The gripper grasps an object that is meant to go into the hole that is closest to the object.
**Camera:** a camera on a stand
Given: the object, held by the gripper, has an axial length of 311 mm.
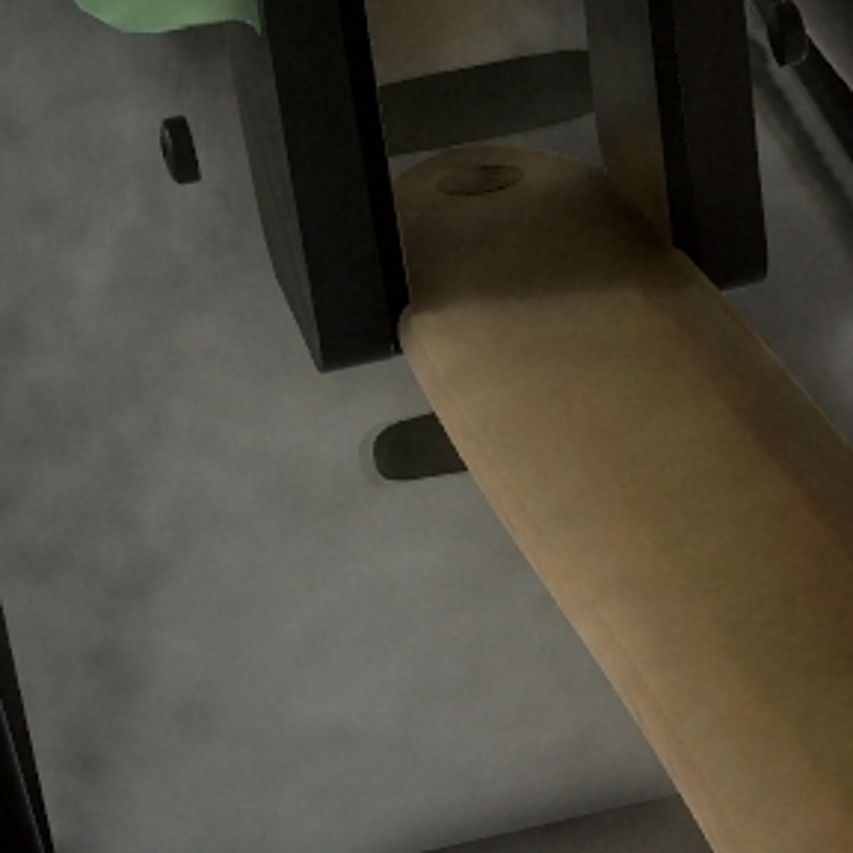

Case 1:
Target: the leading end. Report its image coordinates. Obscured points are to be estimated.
(461, 183)
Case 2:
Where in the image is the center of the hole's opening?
(472, 104)
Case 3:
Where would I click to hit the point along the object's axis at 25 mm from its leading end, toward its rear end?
(533, 278)
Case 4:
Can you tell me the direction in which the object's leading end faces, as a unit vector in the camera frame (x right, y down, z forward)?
[-0.24, -0.29, 0.93]
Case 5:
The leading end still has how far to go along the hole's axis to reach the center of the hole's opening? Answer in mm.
6.9 mm
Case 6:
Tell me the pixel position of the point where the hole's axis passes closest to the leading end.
(493, 157)
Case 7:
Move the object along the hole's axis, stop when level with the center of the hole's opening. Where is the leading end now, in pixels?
(441, 130)
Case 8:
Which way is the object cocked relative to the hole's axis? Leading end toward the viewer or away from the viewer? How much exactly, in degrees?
Away, 20°
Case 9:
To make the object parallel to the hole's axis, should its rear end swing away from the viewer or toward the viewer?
Away
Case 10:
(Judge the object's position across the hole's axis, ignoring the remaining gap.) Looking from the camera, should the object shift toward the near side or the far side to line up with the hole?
Near side
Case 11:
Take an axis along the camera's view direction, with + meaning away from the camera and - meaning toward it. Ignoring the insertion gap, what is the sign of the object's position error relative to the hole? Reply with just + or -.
+
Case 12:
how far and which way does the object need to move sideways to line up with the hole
2.9 mm right
